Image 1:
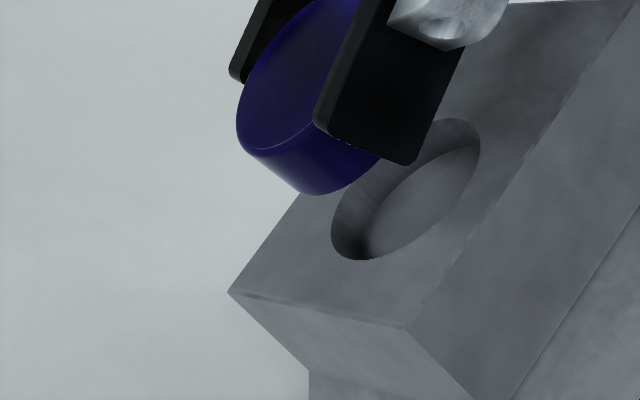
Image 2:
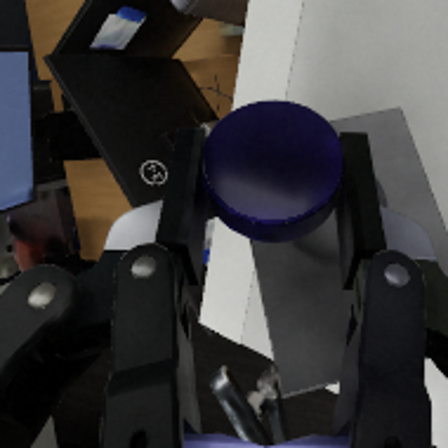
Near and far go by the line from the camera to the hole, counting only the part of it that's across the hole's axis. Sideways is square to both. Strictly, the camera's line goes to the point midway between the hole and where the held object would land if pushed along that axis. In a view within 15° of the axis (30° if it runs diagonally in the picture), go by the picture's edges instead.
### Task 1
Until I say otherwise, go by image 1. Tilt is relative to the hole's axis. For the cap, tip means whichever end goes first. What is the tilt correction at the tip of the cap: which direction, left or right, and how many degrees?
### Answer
Left, 9°
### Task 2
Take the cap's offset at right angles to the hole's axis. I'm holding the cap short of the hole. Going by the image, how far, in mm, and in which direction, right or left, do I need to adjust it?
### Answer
3 mm, left
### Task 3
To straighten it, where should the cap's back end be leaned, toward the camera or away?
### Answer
It should be leaned away from the camera.
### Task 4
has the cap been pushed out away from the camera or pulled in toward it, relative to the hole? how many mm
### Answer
pulled in toward the camera, 24 mm
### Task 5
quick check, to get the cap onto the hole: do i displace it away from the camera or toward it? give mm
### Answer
away from the camera, 24 mm
